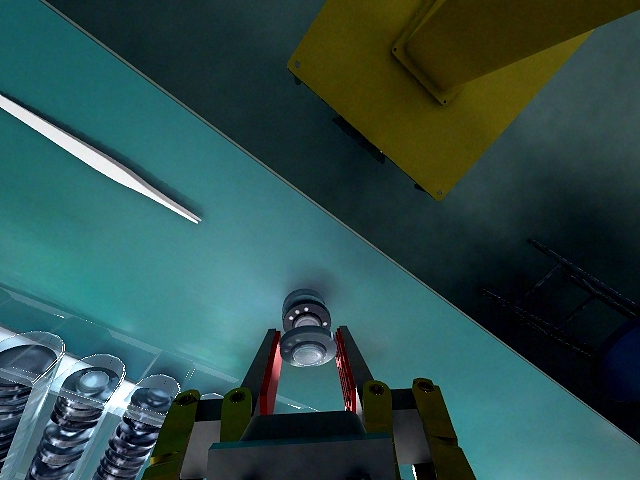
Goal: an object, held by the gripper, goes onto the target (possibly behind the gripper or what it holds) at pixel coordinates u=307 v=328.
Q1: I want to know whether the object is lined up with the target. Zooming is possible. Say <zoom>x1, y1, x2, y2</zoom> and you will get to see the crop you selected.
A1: <zoom>250, 280, 350, 380</zoom>
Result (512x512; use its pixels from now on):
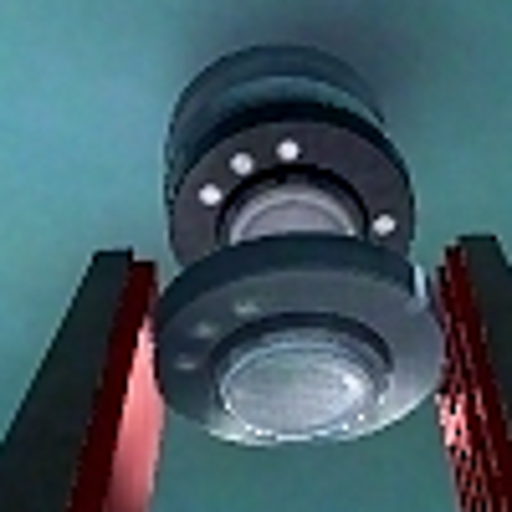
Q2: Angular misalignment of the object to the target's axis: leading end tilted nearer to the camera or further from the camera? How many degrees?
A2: Nearer, 14 deg
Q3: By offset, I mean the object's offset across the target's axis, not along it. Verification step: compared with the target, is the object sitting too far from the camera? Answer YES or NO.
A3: NO
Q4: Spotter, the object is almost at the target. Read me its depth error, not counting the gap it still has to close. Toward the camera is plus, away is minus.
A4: +6.8 mm
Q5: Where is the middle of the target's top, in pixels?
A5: x=293, y=246
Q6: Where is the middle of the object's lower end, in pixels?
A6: x=298, y=324
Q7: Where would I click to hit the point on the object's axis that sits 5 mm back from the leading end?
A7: x=299, y=361
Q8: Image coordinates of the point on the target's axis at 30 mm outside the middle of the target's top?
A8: x=298, y=410
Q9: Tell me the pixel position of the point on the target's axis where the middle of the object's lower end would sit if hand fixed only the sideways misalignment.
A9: x=297, y=368
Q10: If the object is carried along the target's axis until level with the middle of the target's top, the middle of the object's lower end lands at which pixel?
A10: x=294, y=206
